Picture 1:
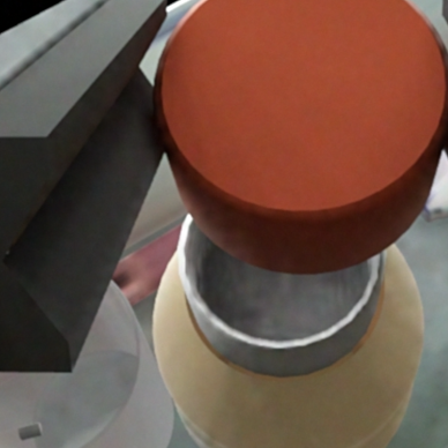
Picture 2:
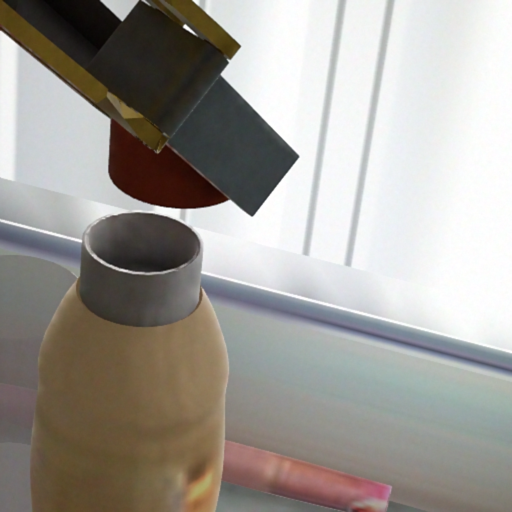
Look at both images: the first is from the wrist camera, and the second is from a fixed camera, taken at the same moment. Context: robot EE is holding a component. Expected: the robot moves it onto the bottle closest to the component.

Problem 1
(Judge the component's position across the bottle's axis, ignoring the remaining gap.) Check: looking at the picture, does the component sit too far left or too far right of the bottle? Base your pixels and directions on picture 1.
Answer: Too far right

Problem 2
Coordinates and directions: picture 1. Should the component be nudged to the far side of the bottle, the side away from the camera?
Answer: No

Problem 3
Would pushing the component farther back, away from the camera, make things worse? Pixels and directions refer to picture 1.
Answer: Yes
